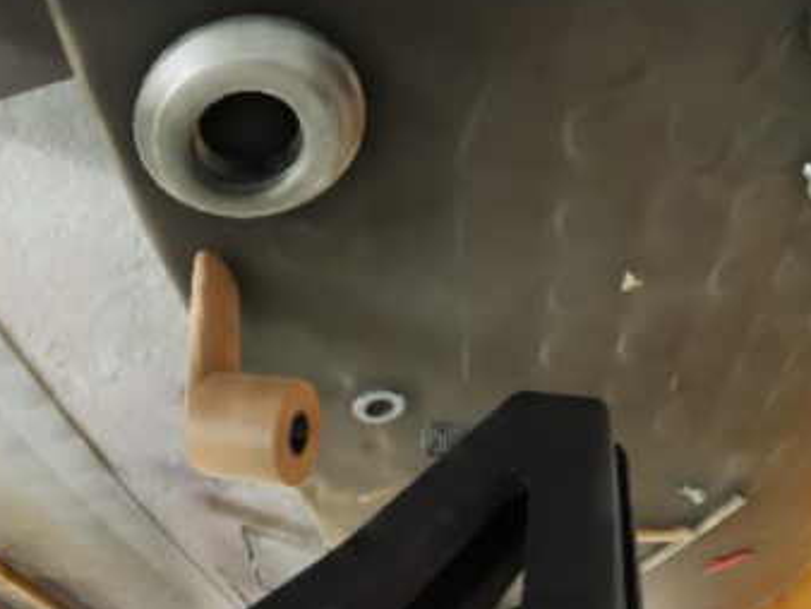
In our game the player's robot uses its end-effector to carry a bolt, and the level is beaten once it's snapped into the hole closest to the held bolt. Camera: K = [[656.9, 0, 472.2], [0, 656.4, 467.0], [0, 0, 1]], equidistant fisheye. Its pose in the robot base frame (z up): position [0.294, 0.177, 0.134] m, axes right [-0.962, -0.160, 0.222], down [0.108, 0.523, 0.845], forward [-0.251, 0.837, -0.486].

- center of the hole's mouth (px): [299, 433]
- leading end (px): [429, 439]
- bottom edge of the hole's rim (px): [297, 454]
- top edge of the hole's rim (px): [301, 413]
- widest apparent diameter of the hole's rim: 41 px
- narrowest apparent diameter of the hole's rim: 17 px
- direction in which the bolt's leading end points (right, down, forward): [-0.85, -0.10, 0.52]
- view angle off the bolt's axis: 55 degrees
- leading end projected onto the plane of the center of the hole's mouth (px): [246, 419]
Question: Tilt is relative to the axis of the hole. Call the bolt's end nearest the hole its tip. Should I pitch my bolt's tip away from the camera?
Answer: No.
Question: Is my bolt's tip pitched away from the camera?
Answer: Yes.
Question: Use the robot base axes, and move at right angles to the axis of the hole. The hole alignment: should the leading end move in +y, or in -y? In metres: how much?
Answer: 0.0192 m +y
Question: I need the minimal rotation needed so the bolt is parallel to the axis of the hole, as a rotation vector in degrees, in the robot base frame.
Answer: [-5, -11, -18]
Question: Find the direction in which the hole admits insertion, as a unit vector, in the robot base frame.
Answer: [0.89, 0.23, -0.40]
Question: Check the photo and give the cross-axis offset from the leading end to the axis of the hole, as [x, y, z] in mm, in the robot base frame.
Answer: [-9.1, 19.2, -9.0]
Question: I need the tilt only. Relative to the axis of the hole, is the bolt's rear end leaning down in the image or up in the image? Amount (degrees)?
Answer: 1 degree up
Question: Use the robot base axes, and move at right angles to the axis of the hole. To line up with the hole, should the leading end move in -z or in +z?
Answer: -z
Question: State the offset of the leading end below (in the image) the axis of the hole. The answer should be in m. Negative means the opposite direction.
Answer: -0.0017
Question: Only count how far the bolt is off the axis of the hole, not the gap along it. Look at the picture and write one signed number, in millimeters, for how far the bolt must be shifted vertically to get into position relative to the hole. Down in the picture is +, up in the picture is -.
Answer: +1.7 mm
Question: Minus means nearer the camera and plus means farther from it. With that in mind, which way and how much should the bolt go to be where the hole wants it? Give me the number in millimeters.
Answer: +23.0 mm
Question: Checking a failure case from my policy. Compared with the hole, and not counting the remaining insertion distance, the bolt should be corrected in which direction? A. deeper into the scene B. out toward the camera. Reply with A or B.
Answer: A
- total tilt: 22 degrees
